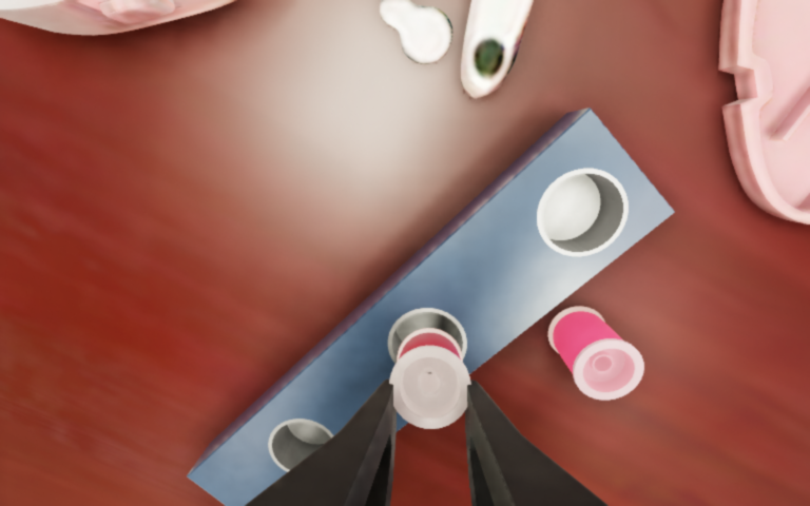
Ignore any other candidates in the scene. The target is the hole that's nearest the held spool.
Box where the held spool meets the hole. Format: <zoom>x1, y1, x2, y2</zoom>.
<zoom>330, 260, 530, 460</zoom>
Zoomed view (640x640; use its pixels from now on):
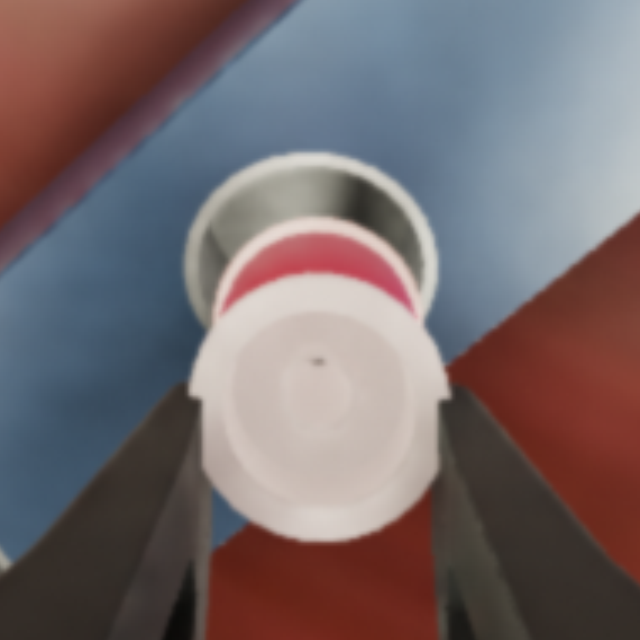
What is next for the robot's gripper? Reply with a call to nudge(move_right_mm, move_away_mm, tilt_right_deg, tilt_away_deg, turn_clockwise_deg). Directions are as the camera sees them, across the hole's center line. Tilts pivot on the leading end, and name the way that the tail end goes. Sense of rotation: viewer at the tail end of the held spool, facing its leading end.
nudge(-0.7, -3.0, 0, 17, 0)
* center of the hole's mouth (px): [310, 269]
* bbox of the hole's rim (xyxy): [197, 165, 424, 369]
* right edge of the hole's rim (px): [424, 268]
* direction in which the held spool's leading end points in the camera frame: [0.06, 0.01, 1.00]
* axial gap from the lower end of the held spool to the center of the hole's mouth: 6 mm
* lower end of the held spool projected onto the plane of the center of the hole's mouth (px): [317, 293]
